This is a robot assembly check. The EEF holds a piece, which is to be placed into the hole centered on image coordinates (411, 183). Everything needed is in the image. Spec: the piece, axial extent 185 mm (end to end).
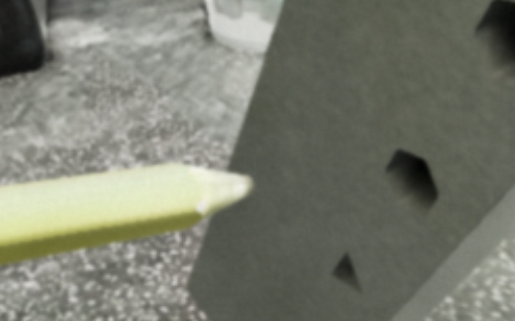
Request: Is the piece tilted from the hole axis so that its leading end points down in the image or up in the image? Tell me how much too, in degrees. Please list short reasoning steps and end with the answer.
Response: Leading end at (250, 184)
30 mm back along its center line: (40, 219)
If it were straight, that would be at (53, 282)
The difference has a component of 59.1 px up in the image
At about 8.95 px/mm, that's 59.1 / 8.95 = 6.6 mm
Its rear end leans asin(6.6 / 30) = 13° that way, so its leading end points down in the image
Answer: Down, 13°
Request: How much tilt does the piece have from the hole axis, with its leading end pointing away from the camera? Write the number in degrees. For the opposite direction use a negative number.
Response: 9
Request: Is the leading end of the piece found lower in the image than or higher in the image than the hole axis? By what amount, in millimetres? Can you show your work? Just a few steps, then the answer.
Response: Leading end at (250, 184), hole at (411, 183)
Gap along the axis ≈ 22.3 mm
Pushed straight in, it lands at (369, 125)
Its miss has a component of 70.5 px up in the image
Scale that way ≈ 7.0 px/mm
Offset = 70.5 / 7.0 = 10.1 mm
Answer: Higher, 10.1 mm
